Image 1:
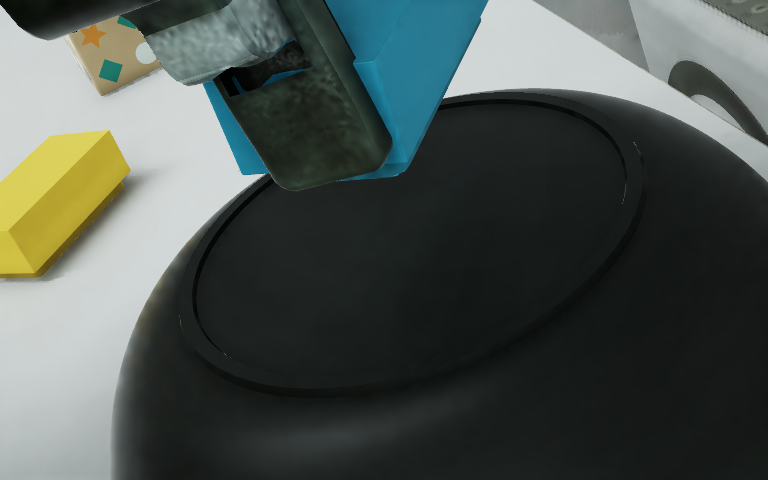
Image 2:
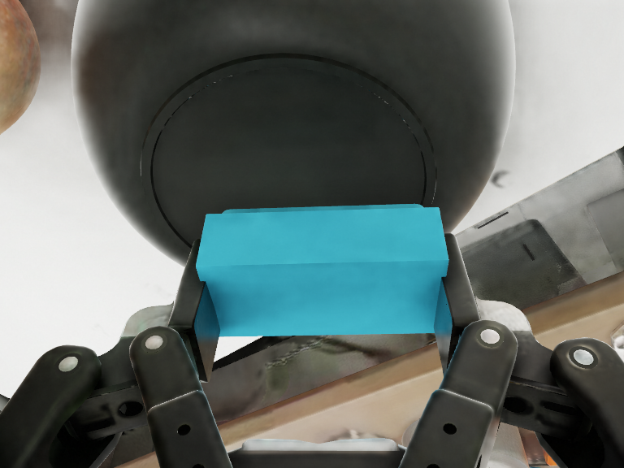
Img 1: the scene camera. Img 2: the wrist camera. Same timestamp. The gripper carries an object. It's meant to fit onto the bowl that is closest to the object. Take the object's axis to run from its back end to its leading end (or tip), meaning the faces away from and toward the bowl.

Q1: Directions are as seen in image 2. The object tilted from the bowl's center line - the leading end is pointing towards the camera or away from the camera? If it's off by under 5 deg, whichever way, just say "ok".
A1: ok
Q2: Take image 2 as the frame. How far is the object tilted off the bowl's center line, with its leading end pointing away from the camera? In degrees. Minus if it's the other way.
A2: -2
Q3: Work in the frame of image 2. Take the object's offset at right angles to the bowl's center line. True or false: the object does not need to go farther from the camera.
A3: False
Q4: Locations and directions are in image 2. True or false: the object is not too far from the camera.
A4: True
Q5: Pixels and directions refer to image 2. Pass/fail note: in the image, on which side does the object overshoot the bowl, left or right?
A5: Right
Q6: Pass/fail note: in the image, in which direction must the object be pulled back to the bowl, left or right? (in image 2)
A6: Left
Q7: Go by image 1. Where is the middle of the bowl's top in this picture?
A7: (402, 222)
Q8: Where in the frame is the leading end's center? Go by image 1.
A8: (385, 95)
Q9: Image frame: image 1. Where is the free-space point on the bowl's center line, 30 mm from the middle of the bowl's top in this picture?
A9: (351, 92)
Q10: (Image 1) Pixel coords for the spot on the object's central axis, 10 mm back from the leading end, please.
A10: (370, 50)
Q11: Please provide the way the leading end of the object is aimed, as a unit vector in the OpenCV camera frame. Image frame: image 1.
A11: [0.29, 0.79, 0.55]
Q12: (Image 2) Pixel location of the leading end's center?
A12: (323, 237)
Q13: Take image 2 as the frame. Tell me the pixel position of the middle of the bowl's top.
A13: (288, 190)
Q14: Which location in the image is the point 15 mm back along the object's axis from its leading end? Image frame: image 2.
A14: (323, 276)
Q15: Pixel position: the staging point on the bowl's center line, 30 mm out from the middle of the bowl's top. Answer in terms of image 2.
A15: (284, 256)
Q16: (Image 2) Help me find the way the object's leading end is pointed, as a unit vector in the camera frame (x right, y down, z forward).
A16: [0.02, -0.72, 0.69]
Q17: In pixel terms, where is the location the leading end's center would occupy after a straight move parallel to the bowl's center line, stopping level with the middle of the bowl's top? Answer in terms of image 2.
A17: (323, 189)
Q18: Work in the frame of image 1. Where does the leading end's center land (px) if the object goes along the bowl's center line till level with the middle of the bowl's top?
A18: (420, 189)
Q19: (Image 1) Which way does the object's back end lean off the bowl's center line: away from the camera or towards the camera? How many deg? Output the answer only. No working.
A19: 2 deg towards
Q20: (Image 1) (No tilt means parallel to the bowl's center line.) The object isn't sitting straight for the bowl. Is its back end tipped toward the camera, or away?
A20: Toward
